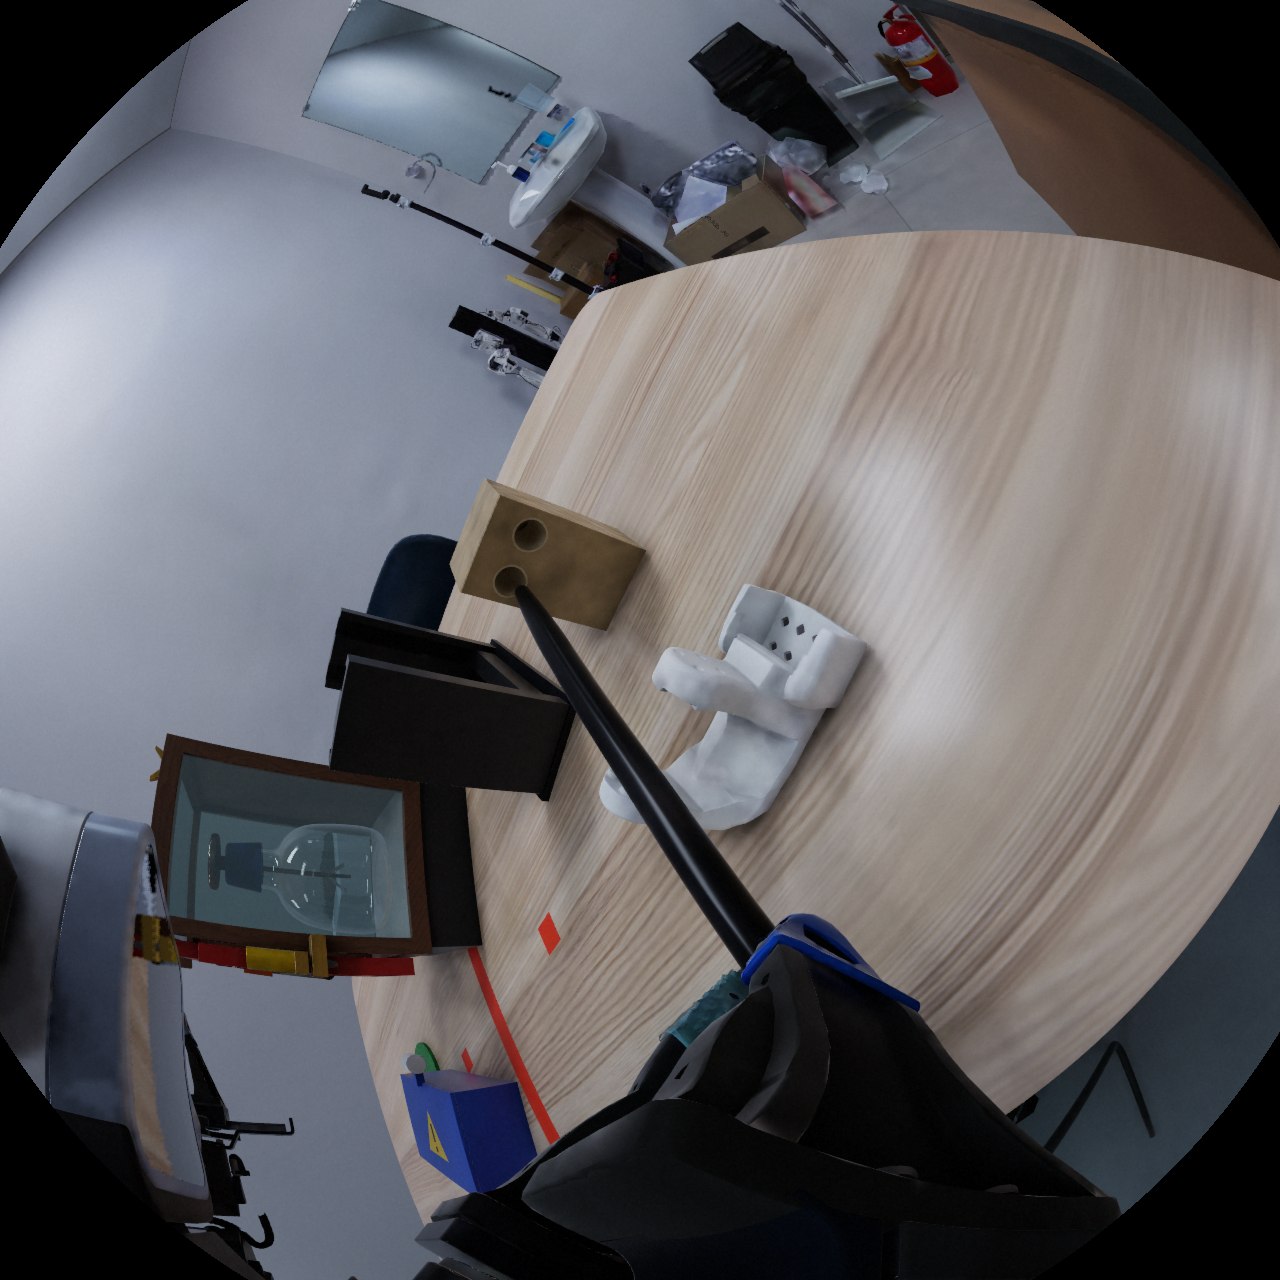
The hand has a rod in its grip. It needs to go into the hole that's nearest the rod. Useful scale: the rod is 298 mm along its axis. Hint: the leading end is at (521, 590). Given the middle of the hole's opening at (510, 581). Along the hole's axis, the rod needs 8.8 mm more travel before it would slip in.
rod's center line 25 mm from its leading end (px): (534, 613)
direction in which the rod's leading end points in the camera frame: [-0.43, -0.48, 0.76]
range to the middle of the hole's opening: 25.7 cm
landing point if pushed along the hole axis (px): (516, 583)
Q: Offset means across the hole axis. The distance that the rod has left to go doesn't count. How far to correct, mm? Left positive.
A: 2.9 mm
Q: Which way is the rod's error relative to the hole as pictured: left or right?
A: Right
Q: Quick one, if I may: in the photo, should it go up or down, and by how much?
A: Up, 1.6 mm
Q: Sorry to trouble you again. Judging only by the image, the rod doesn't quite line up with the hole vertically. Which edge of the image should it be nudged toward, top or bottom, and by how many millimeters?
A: Top, 1.6 mm
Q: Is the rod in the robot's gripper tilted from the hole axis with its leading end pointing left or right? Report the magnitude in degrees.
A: 1 degree right
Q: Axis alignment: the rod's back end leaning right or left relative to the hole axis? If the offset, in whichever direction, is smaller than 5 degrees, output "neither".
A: neither
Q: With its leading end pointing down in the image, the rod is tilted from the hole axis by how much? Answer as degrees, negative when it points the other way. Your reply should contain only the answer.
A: +1
